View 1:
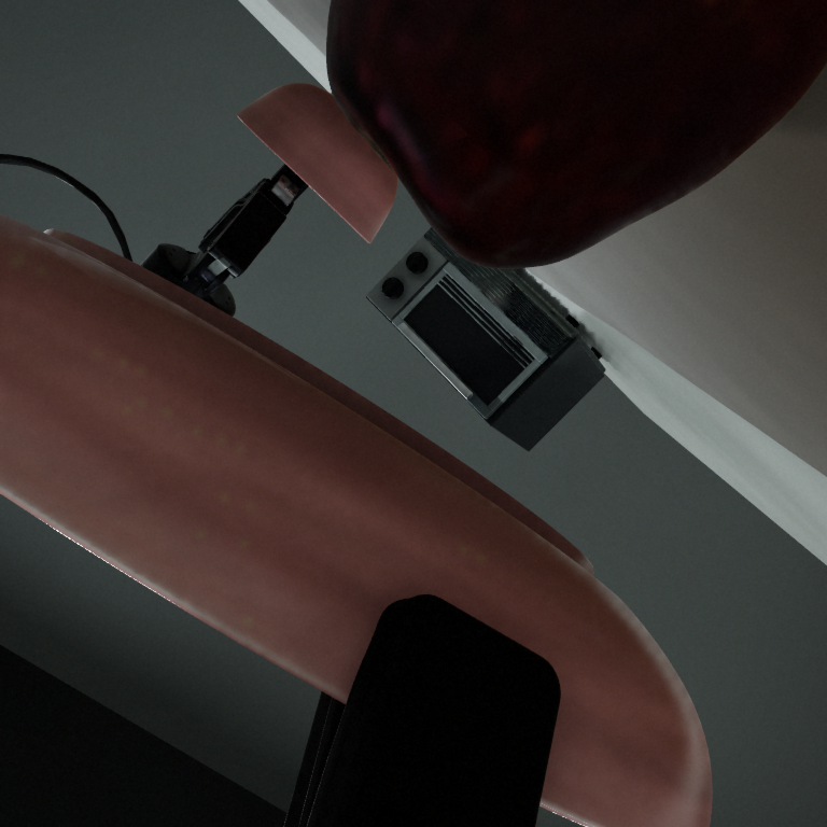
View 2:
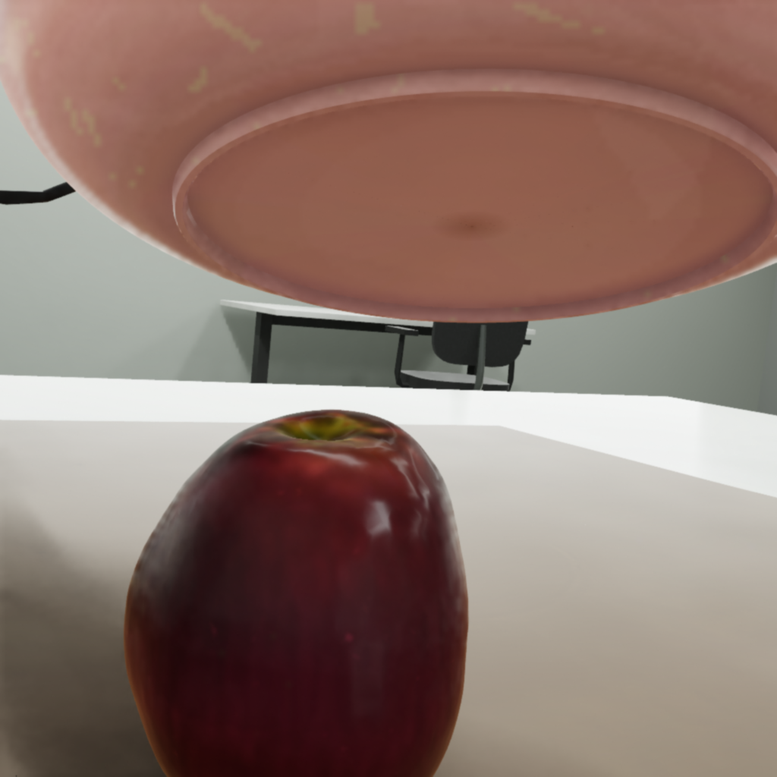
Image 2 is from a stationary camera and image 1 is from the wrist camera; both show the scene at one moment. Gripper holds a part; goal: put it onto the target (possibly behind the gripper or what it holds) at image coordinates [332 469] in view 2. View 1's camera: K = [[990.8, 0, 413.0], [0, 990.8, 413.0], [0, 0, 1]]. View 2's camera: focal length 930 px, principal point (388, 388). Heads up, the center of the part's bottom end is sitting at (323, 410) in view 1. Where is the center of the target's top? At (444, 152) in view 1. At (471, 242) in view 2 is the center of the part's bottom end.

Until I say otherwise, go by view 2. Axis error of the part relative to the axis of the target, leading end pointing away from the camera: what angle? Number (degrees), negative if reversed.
-18
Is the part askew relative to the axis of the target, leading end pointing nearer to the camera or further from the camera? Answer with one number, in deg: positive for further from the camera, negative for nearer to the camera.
-18
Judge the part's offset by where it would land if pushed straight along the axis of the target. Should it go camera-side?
Yes.
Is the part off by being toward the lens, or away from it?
Away from the lens, 1 mm.
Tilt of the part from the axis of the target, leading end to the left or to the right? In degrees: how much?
Right, 4 degrees
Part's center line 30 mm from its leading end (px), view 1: (242, 540)
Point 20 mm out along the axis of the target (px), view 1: (365, 237)
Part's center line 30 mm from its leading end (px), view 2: (473, 111)
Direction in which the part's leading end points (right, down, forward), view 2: [-0.03, 0.98, -0.21]
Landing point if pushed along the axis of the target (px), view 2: (446, 480)
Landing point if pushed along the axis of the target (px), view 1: (503, 223)
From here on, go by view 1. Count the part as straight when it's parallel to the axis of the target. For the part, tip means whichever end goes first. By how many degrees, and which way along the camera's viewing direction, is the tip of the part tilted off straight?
15° away from the camera
